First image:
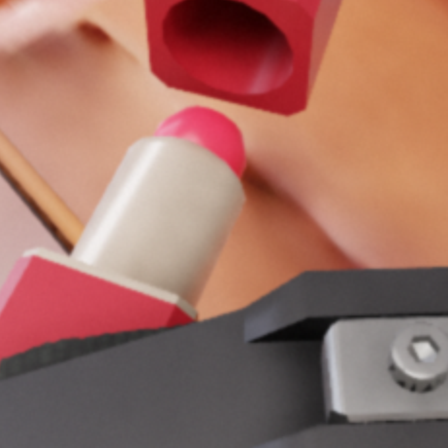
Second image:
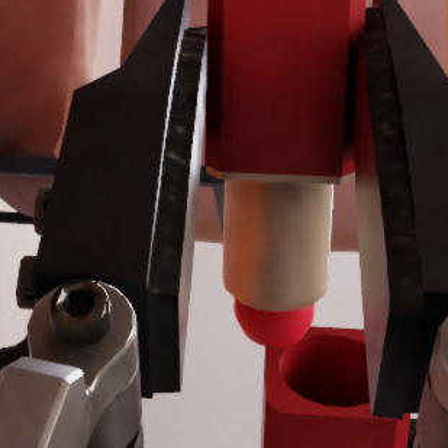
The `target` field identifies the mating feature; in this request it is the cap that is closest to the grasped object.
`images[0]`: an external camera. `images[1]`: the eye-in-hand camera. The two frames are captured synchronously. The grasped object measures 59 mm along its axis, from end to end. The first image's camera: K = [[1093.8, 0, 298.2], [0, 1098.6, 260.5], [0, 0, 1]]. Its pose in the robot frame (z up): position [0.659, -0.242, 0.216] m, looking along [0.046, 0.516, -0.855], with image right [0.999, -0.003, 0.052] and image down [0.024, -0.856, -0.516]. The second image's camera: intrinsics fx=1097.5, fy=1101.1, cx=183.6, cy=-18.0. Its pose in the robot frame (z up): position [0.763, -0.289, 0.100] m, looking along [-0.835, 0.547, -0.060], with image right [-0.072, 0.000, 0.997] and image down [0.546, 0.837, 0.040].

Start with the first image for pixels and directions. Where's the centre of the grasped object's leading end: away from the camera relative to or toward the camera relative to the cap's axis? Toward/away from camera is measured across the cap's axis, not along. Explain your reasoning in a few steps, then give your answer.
The first image: leading end at [215, 121], cap at [227, 47]
The second image: leading end at [273, 339], cap at [334, 369]
Let g be the gap along the axis, d the offset away from the first image's camera, and s the offset to the right in the first image
s ≈ 1.9 mm
In the first image it looks 9.1 mm out along the axis: 0.77 g + 0.64 d - 0.01 s = 9.1
In the second image it looks -9.3 mm across the axis (right is positive): -0.99 d - 0.14 s = -9.3
Solving: g = 4.3 mm, d = 9.1 mm
So: Away
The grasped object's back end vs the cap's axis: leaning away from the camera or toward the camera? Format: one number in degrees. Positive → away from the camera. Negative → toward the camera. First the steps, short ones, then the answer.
If it were straight, the grasped object would be seen about 54° from end-on
It's seen about 56° from end-on
Its back end leans 56 - 54 = 2° away from the camera, so its leading end points toward the camera
So: 2
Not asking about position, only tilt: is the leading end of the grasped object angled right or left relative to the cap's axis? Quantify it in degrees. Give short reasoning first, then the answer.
Leading end at [215, 121]
20 mm back along its center line: [151, 248]
If it were straight, that would be at [165, 251]
The difference has a component of 13.9 px left
At about 8.59 px/mm, that's 13.9 / 8.59 = 1.6 mm
Its back end leans asin(1.6 / 20) = 5° that way, so its leading end points right
So: Right, 5°
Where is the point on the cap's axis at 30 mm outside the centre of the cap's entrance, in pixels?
[146, 250]
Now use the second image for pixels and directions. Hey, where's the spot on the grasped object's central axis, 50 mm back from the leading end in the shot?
[284, 14]
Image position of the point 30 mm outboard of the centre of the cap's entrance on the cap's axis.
[347, 190]
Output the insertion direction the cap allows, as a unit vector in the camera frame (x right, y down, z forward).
[-0.02, 0.95, 0.31]
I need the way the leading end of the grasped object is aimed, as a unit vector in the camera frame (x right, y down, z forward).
[-0.01, 0.97, 0.23]
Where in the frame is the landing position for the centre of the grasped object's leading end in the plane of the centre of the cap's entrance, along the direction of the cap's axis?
[272, 364]
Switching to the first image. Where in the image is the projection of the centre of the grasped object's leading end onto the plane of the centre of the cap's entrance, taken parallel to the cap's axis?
[225, 96]
